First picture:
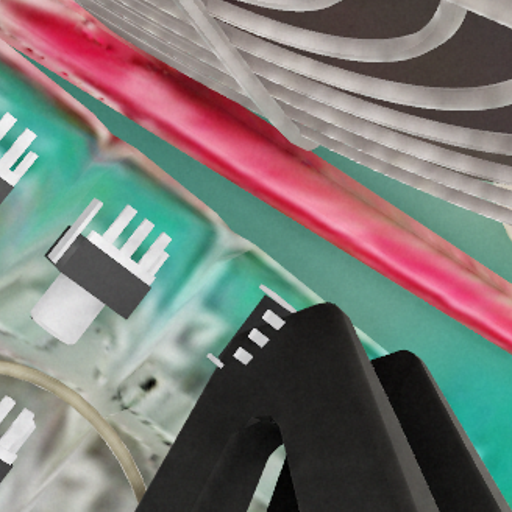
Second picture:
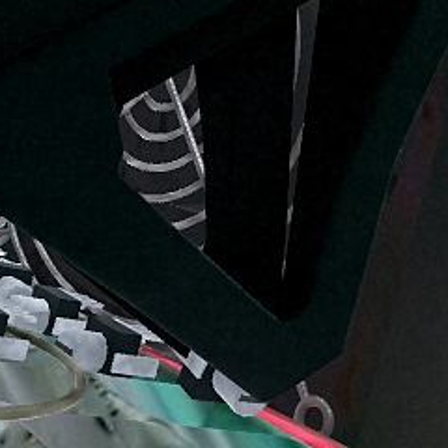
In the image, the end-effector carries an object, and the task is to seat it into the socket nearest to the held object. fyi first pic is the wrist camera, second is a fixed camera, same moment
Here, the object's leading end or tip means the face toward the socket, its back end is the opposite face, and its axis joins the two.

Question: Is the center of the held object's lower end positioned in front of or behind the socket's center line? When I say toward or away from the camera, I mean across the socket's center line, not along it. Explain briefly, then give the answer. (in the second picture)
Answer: The second picture: leading end at (209, 392), socket at (188, 405)
The first picture: leading end at (252, 334), socket at (231, 353)
Let g be the gap along the axis, d the offset away from the second picture's camera, and s the offset to the right in the second picture
s ≈ 2.4 mm
In the second picture it looks 2.7 mm out along the axis: 0.97 g + 0.22 d = 2.7
In the first picture it looks 0.6 mm out along the axis: 0.44 g - 0.68 d + 0.58 s = 0.6
Solving: g = 2.2 mm, d = 2.6 mm
So: Behind
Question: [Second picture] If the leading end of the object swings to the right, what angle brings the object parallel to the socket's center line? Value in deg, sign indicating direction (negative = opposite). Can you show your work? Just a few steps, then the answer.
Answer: Leading end at (209, 392)
10 mm back along its center line: (236, 334)
If it were straight, that would be at (227, 326)
The difference has a component of 10.7 px to the right
At about 6.97 px/mm, that's 10.7 / 6.97 = 1.5 mm
Its back end leans asin(1.5 / 10) = 9° that way, so its leading end points to the left
So: 9
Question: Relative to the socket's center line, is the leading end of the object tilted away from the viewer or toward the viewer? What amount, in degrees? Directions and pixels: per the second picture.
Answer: Away, 12°
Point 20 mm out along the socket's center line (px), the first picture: (297, 404)
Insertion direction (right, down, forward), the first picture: [-0.40, -0.13, 0.91]
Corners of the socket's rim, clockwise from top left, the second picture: (91, 375), (213, 391), (289, 436), (159, 423)
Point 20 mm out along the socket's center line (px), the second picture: (224, 272)
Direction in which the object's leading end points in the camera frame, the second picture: [-0.37, 0.91, 0.20]
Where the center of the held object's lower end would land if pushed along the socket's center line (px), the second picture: (205, 407)
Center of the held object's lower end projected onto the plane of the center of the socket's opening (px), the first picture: (246, 330)
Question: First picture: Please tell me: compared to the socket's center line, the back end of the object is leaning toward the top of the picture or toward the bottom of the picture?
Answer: Down
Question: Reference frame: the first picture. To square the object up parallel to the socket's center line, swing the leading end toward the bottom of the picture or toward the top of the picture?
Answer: Down
